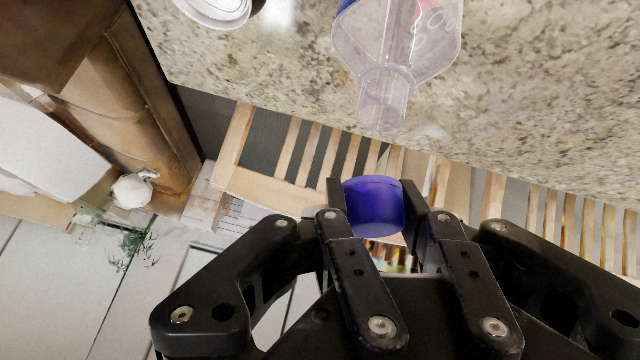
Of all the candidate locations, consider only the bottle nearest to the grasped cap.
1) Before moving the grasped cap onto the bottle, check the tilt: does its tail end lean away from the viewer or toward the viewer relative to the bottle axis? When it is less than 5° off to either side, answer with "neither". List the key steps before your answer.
Leading end at (369, 188)
20 mm back along its center line: (372, 227)
If it were straight, that would be at (362, 226)
The difference has a component of 0.1 px toward the viewer
At about 0.63 px/mm, that's 0.1 / 0.63 = 0.2 mm
Its tail end leans asin(0.2 / 20) = 1° that way, so its leading end points away from the viewer
Final answer: neither
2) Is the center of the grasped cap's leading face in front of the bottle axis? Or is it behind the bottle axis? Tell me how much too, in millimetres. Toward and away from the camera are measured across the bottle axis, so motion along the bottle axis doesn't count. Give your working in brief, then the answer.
Leading end at (369, 188), bottle at (379, 118)
Gap along the axis ≈ 35.9 mm
Pushed straight on, it lands at (380, 128)
Its miss has a component of 10.0 px away from the viewer
Scale that way ≈ 1.11 px/mm
Offset = 10.0 / 1.11 = 9.0 mm
Final answer: behind, 9.0 mm
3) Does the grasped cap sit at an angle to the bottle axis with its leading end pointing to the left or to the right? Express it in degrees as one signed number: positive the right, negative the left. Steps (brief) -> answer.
Leading end at (369, 188)
20 mm back along its center line: (372, 227)
If it were straight, that would be at (362, 226)
The difference has a component of 9.7 px to the right
At about 2.15 px/mm, that's 9.7 / 2.15 = 4.5 mm
Its tail end leans asin(4.5 / 20) = 13° that way, so its leading end points to the left
Final answer: -13
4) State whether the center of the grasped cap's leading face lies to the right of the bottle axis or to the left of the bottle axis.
right
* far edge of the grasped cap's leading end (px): (367, 199)
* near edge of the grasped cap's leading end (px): (372, 174)
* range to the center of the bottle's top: 17.6 cm
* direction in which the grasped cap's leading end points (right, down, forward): [0.00, -0.90, 0.43]
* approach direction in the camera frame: [0.23, -0.89, 0.39]
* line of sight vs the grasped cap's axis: 66°
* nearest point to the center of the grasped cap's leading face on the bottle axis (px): (367, 179)
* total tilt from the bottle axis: 13°
